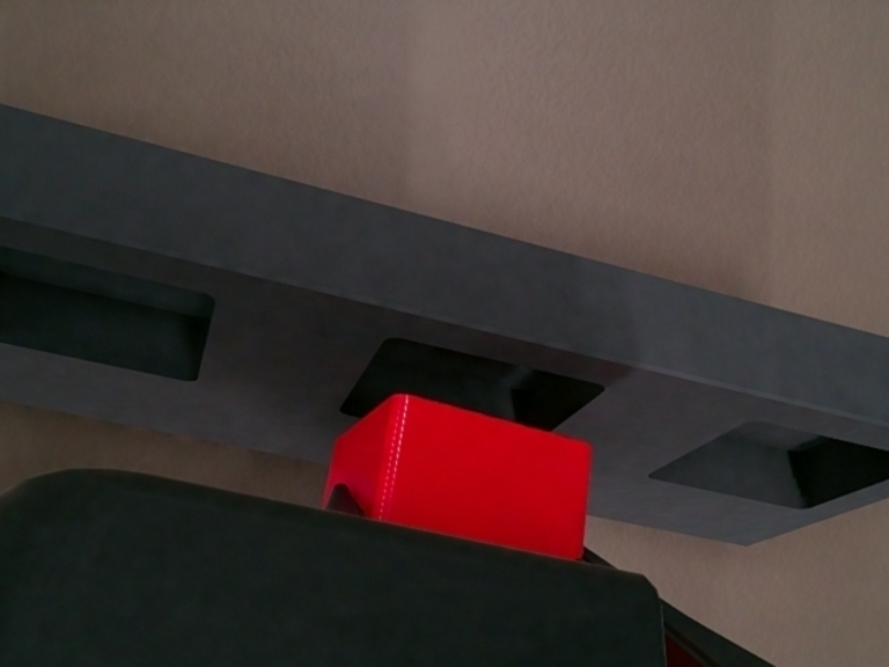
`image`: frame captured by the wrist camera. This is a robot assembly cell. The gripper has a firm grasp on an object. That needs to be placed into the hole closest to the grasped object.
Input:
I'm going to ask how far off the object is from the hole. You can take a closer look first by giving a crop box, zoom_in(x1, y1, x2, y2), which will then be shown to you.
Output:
zoom_in(180, 110, 690, 620)
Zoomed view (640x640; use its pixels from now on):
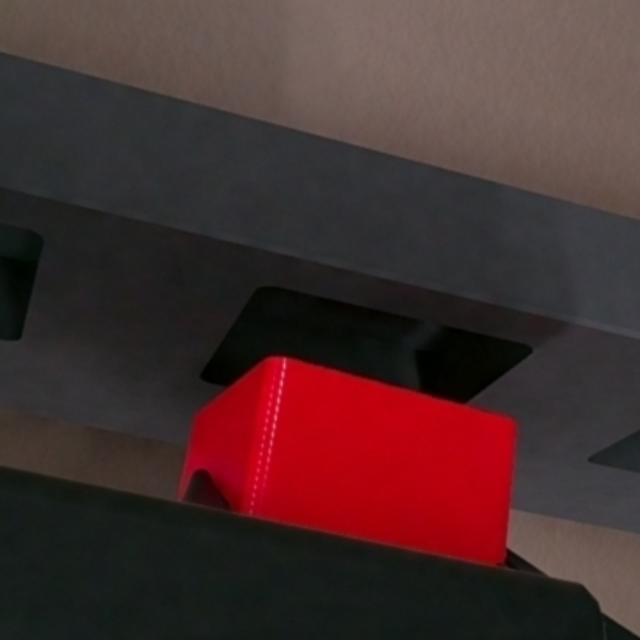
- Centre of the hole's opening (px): (356, 365)
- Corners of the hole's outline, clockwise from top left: (260, 282), (540, 347), (430, 429), (196, 380)
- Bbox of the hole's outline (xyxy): [196, 282, 540, 429]
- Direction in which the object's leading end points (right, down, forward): [0.14, -0.91, 0.39]
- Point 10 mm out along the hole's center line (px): (347, 443)
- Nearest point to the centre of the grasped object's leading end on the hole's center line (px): (350, 418)
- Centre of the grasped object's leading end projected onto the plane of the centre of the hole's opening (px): (353, 364)
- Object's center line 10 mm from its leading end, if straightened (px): (338, 499)
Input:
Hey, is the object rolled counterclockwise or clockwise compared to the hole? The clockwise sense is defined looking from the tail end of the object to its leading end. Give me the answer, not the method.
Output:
Clockwise
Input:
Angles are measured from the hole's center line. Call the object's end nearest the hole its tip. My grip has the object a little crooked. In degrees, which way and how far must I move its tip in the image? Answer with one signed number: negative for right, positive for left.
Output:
2.0°
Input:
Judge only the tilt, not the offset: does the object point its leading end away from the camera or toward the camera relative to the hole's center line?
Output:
Toward
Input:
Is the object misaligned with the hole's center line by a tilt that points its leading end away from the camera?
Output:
No
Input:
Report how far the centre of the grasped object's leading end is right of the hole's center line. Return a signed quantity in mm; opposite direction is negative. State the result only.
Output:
-0.4
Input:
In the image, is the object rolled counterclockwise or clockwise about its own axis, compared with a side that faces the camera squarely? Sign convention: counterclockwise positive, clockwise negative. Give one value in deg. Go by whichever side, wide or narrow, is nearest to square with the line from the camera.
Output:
-20.6
